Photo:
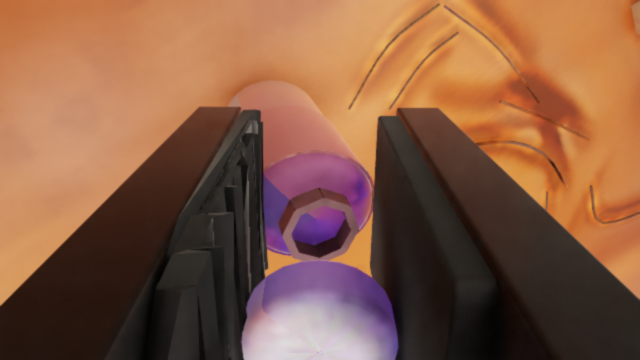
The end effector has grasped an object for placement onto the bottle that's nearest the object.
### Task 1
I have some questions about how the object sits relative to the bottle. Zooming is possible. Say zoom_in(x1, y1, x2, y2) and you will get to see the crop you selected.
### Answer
zoom_in(120, 10, 470, 360)
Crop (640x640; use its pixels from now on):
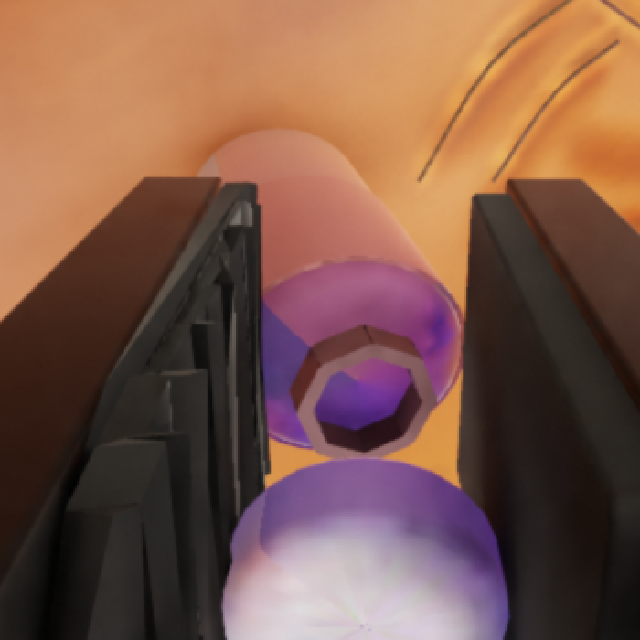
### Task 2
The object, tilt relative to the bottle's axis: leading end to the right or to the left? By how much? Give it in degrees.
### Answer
11 degrees right
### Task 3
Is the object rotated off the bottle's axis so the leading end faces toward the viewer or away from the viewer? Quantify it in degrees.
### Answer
9 degrees away
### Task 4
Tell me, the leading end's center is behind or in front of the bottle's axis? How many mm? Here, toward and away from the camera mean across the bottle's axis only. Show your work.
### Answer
Leading end at (364, 550), bottle at (368, 406)
Gap along the axis ≈ 23.8 mm
Pushed straight on, it lands at (299, 369)
Its miss has a component of 60.9 px toward the viewer
Scale that way ≈ 8.91 px/mm
Offset = 60.9 / 8.91 = 6.8 mm
Answer: 6.8 mm in front
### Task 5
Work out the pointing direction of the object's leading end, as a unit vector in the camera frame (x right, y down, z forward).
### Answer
[-0.01, -0.39, 0.92]
